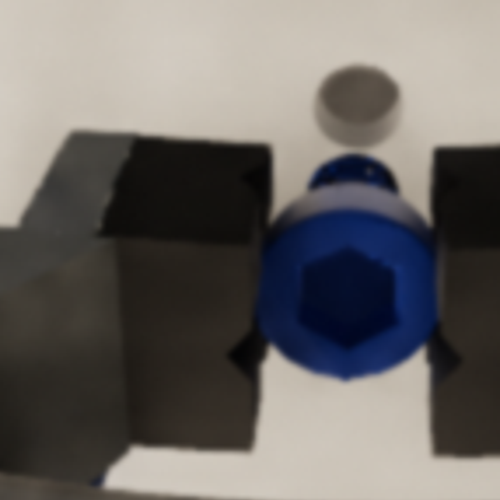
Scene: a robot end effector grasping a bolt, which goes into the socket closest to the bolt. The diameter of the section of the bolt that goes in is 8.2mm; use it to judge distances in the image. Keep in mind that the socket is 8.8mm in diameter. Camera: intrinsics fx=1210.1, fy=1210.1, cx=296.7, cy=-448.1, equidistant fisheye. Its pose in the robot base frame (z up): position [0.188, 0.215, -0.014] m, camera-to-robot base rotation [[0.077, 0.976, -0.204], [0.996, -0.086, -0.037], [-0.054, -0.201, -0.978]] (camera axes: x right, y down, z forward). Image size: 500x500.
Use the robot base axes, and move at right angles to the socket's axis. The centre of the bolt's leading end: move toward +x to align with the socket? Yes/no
no
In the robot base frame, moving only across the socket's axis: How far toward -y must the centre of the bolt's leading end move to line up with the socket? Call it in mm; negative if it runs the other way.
-1
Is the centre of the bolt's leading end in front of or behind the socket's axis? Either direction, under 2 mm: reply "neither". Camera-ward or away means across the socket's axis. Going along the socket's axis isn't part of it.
behind
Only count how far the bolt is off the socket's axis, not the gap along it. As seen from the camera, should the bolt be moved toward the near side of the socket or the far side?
near
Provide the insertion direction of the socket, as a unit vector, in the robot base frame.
[0.00, 0.00, -1.00]
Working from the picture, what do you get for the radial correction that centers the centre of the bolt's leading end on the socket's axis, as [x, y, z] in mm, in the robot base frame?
[-3.9, 0.7, 0.0]
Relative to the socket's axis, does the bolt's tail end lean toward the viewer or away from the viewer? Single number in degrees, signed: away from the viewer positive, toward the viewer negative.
-4
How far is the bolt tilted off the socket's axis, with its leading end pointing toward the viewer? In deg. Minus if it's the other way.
-4
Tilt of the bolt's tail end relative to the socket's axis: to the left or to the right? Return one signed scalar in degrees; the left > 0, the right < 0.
0
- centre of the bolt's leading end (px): [353, 195]
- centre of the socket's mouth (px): [358, 106]
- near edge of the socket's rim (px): [359, 65]
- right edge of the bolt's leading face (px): [400, 196]
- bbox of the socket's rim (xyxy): [315, 65, 402, 147]
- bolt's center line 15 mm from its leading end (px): [350, 243]
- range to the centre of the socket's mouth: 12.7 cm
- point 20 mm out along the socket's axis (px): [357, 163]
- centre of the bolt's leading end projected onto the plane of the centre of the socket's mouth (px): [354, 143]
